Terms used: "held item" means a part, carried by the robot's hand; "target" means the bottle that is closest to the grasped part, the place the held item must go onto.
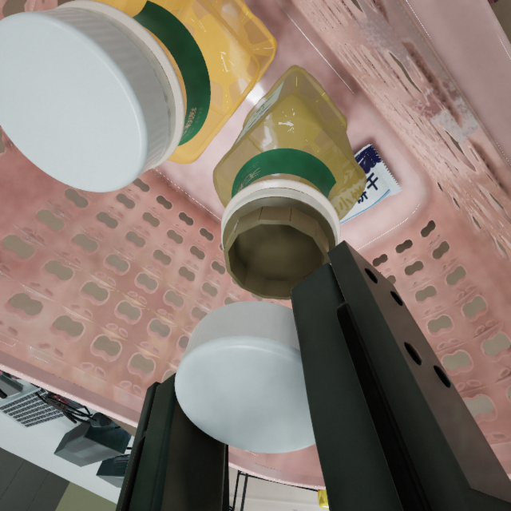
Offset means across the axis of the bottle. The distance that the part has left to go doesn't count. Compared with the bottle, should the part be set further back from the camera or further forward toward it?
Further forward
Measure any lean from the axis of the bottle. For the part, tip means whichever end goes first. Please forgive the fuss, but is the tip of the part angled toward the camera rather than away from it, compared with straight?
No
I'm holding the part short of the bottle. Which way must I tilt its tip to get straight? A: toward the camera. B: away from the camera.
A
